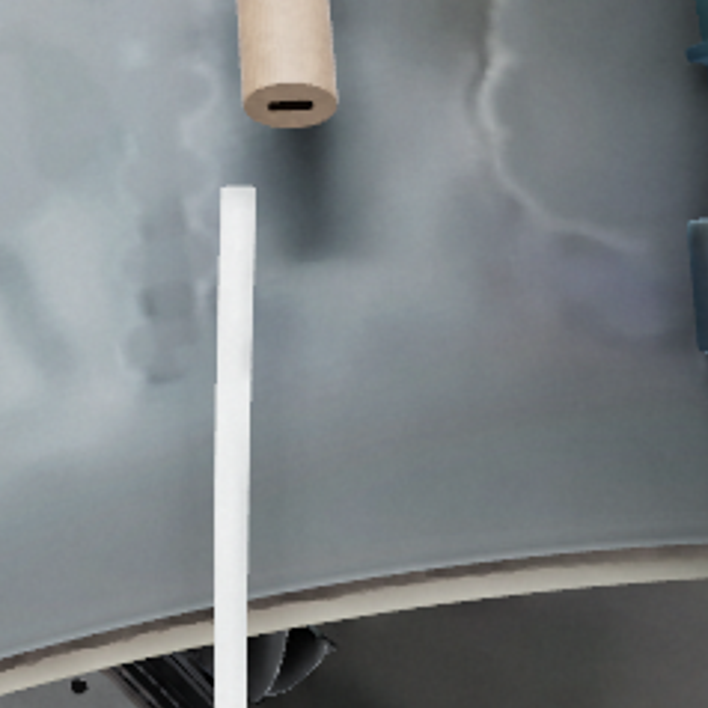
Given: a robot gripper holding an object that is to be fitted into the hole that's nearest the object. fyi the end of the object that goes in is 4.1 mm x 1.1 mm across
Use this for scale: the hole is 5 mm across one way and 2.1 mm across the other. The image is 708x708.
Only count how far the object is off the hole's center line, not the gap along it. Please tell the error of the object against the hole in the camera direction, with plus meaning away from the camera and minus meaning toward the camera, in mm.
-5 mm
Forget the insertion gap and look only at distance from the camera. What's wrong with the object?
Too close to the camera.
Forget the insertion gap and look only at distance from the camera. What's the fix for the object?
Move it away from the camera.
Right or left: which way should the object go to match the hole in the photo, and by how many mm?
Right, 6 mm
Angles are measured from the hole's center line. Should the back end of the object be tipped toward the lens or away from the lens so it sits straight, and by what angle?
Toward the lens, 16°
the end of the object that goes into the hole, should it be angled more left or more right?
left
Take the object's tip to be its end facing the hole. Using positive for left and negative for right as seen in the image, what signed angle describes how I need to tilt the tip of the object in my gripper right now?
2°
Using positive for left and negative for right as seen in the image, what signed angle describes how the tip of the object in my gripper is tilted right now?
-2°
